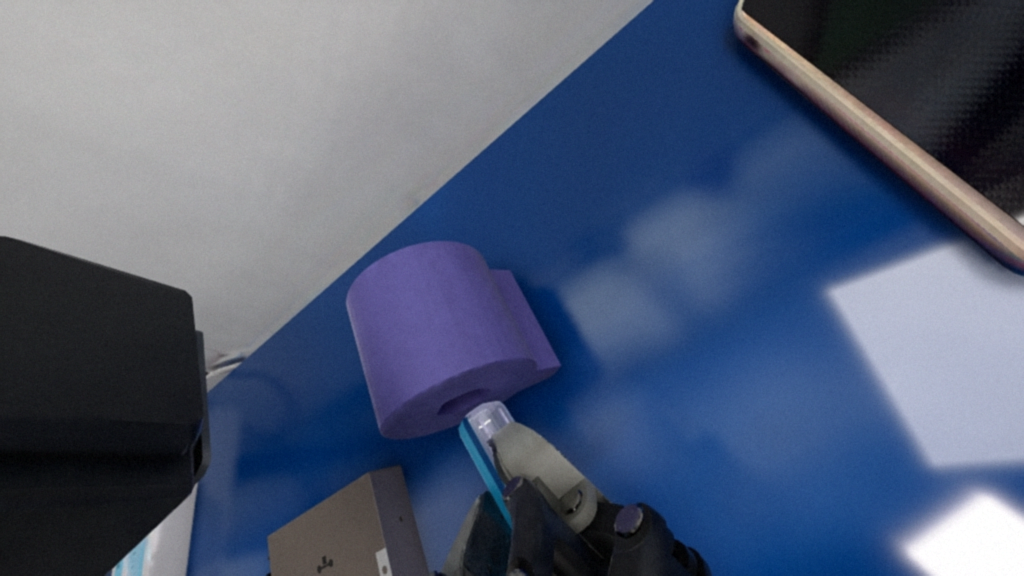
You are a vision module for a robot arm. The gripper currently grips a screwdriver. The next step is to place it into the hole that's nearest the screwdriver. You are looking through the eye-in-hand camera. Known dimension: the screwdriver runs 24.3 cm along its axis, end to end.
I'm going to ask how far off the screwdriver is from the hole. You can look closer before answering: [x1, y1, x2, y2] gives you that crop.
[390, 360, 510, 480]
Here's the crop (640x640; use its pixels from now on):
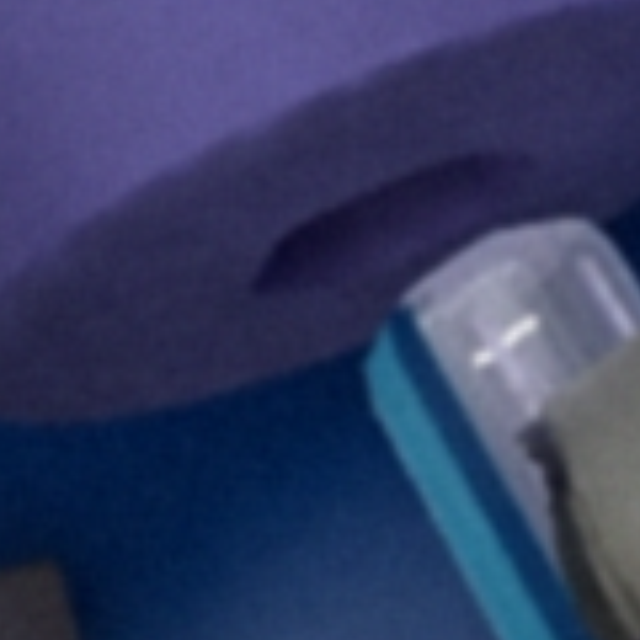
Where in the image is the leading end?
(465, 273)
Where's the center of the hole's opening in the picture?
(396, 223)
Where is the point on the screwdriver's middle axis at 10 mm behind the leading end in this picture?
(526, 377)
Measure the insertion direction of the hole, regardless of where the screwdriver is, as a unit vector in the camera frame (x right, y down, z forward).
[-0.41, -0.79, 0.46]
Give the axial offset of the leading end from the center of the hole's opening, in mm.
4
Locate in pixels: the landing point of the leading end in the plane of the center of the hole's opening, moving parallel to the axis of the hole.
(449, 232)
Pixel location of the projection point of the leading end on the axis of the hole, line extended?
(413, 266)
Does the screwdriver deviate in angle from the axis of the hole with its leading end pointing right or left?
left
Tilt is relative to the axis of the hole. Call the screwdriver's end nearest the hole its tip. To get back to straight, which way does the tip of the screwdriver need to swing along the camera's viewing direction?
Toward the camera
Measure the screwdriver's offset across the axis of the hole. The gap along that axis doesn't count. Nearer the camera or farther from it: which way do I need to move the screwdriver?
Nearer the camera.
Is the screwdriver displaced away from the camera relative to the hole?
Yes
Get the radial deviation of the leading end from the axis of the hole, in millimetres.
10
